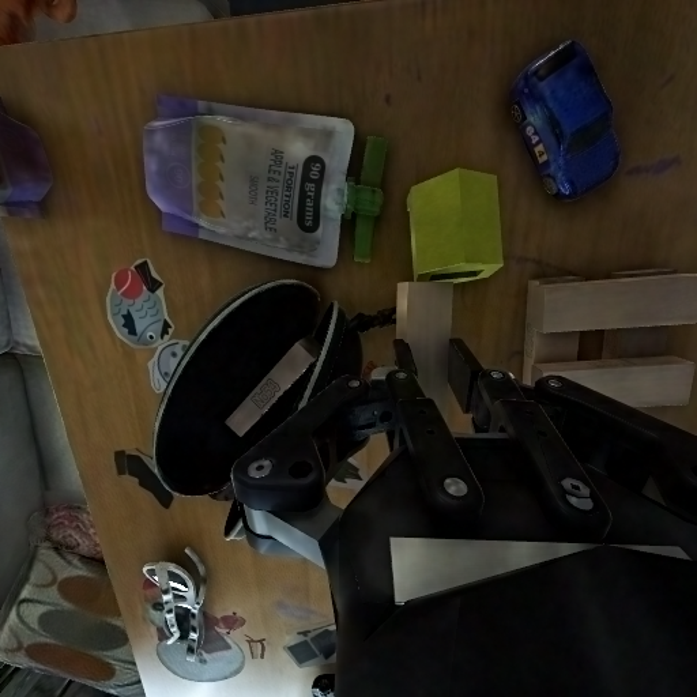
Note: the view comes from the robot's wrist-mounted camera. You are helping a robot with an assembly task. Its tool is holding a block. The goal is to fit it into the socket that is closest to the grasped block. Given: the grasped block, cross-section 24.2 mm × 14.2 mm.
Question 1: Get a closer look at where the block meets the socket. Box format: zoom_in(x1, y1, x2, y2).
zoom_in(340, 260, 530, 450)
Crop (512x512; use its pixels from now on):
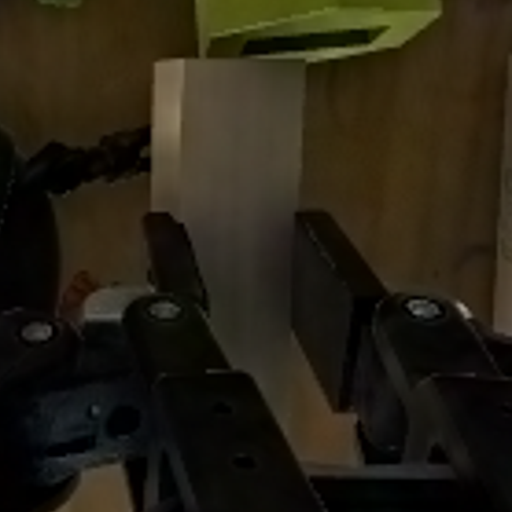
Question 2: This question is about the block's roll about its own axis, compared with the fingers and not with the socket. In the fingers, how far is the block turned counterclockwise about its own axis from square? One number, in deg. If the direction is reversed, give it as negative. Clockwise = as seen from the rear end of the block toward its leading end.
-15
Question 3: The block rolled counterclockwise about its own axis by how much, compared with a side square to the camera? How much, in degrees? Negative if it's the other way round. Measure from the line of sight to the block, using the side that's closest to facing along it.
-26
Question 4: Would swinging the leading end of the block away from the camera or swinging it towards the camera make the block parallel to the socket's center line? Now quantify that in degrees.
9 deg away
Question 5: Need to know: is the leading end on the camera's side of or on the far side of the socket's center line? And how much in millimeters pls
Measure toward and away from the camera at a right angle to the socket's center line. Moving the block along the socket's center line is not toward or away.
Hard to tell from this view: probably between 10.0 mm to the camera's side and 4.0 mm to the far side. I'd look again from closer, or from another side.
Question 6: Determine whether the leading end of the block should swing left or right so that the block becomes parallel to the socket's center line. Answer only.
left
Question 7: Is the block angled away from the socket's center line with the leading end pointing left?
no
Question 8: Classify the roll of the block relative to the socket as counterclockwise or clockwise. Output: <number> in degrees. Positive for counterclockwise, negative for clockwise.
-20
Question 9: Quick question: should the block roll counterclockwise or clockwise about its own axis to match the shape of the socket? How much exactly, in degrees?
20 deg counterclockwise
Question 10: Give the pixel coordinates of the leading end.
[227, 60]
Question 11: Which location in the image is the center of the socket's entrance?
[310, 42]
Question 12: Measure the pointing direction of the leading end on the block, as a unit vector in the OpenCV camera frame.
[0.00, -0.99, -0.16]
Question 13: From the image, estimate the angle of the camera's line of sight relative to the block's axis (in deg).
88
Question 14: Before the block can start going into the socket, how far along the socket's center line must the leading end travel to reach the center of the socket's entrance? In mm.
2.7 mm
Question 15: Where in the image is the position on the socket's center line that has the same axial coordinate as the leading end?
[311, 56]
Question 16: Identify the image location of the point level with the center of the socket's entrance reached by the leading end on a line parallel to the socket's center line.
[226, 46]
